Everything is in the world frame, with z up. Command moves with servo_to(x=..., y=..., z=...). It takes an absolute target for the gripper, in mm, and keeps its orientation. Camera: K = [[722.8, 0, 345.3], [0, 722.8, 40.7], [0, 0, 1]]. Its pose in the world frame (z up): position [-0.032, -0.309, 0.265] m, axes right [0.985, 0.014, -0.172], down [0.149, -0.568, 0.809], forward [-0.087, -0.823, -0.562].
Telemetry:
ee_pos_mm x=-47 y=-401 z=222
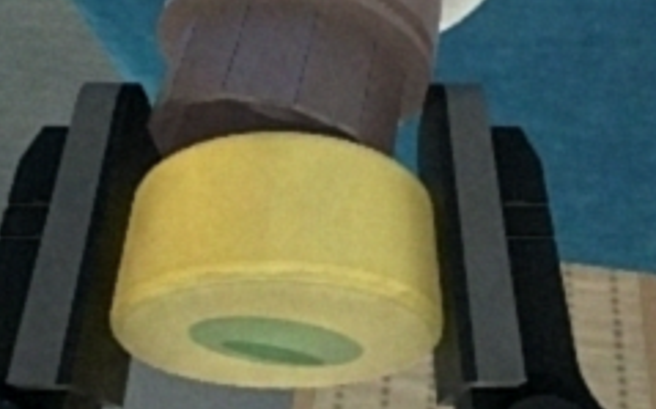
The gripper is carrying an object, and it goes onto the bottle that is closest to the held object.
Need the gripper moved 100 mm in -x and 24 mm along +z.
servo_to(x=-147, y=-401, z=246)
